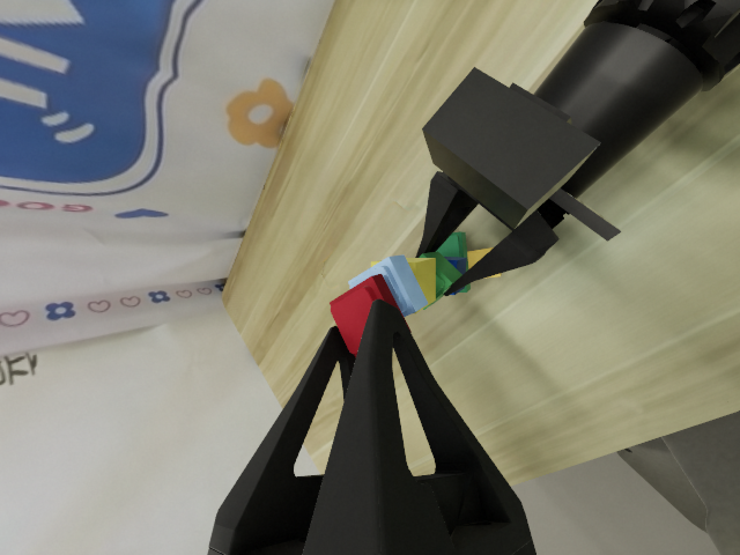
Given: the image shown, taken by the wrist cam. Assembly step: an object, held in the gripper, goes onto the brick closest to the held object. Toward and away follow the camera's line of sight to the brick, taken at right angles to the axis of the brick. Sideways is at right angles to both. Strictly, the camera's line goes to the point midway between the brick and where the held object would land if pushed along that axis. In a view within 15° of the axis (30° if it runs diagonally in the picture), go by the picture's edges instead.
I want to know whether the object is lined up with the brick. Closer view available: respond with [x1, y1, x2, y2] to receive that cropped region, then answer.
[270, 250, 440, 420]
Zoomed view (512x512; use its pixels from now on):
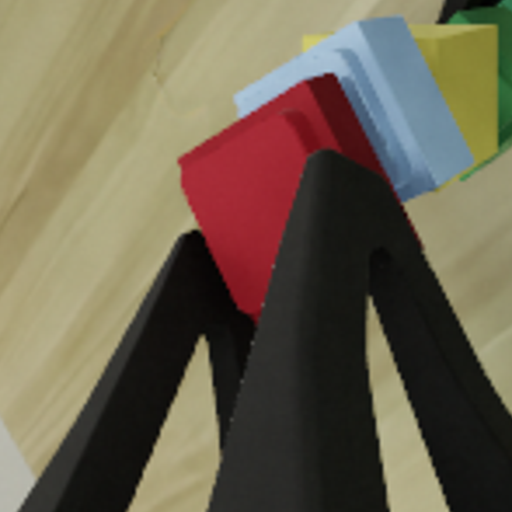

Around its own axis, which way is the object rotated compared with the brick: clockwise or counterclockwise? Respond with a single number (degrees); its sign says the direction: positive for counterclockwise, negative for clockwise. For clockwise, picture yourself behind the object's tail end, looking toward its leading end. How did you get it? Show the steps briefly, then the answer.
Across its leading end, its midline runs from [268, 111] to [351, 278]
Matched to the brick, that would run from [270, 110] to [350, 279]
So it's rolled about 1° counterclockwise
Answer: 1

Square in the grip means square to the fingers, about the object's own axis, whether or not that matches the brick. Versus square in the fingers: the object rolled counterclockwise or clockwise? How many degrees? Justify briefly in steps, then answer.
Across its leading end, its midline runs from [268, 111] to [351, 278]
Square in the fingers, that would run from [269, 110] to [351, 278]
So it's rolled about 1° counterclockwise
Answer: counterclockwise, 1°

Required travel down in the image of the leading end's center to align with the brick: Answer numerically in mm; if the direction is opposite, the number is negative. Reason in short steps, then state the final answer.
Leading end at [309, 193], brick at [312, 143]
Gap along the axis ≈ 4.1 mm
Pushed straight on, it lands at [322, 187]
Its miss has a component of 43.9 px down in the image
Scale that way ≈ 5.7 px/mm
Offset = 43.9 / 5.7 = 7.7 mm
Answer: -7.7
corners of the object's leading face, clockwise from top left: [210, 147], [336, 69], [427, 248], [285, 304]
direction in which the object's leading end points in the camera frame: [0.54, -0.14, 0.83]
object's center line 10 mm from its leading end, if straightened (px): [275, 209]
